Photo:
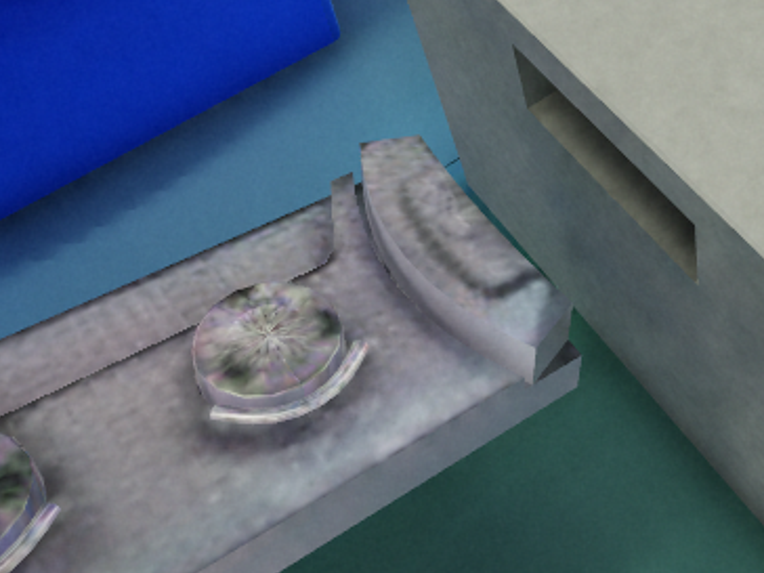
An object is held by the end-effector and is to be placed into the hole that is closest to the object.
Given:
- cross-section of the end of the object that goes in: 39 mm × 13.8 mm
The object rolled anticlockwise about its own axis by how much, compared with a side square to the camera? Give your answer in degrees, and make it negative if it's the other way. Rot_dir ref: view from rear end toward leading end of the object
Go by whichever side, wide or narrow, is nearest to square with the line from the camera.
35
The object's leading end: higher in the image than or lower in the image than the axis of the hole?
lower
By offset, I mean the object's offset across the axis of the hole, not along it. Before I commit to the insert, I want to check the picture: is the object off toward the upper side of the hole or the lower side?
It's off toward the lower side in the picture.
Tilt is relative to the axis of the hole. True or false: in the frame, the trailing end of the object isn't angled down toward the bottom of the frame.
True
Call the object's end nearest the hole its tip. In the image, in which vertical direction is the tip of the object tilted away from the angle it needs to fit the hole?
Down
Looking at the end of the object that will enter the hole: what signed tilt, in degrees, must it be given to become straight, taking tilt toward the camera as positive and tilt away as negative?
13°
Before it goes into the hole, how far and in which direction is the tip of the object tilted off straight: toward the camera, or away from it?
13° away from the camera
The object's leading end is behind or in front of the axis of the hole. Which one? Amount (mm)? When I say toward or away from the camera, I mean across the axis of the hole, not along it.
0.7 mm in front
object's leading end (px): [490, 249]
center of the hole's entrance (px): [602, 160]
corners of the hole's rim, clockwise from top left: [511, 43], [694, 224], [698, 285], [527, 108]
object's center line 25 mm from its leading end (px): [309, 341]
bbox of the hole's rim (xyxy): [511, 43, 698, 285]
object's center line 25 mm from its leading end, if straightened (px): [316, 365]
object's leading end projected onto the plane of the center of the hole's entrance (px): [609, 169]
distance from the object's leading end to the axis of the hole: 1.7 mm
